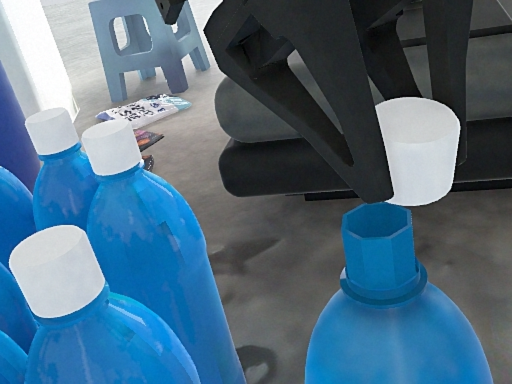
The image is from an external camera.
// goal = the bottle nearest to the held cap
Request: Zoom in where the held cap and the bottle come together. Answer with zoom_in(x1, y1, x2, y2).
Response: zoom_in(282, 80, 512, 310)
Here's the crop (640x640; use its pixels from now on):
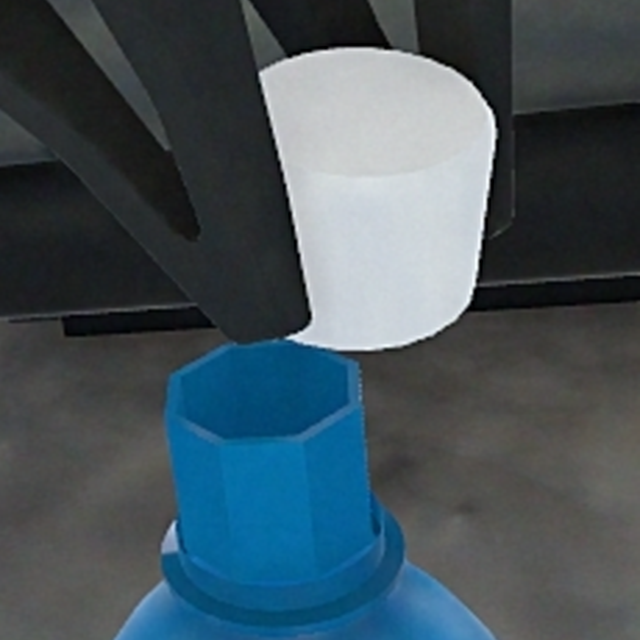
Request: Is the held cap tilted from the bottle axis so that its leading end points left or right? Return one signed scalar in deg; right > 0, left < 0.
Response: -6
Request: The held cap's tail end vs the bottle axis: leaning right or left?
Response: right
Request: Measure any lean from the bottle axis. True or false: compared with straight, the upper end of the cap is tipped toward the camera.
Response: True
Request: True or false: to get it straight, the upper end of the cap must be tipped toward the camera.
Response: False
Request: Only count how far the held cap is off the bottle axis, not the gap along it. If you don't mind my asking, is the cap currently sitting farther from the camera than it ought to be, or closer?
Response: farther
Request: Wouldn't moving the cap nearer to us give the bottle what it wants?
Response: Yes
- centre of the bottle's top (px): [261, 389]
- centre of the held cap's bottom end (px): [346, 271]
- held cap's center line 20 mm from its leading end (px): [356, 137]
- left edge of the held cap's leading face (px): [222, 273]
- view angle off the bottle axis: 58°
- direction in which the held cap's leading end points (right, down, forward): [0.11, 0.77, 0.62]
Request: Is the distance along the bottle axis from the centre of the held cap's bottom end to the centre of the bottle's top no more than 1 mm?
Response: no
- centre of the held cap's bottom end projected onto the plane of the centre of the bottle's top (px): [352, 335]
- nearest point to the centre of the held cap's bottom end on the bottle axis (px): [254, 324]
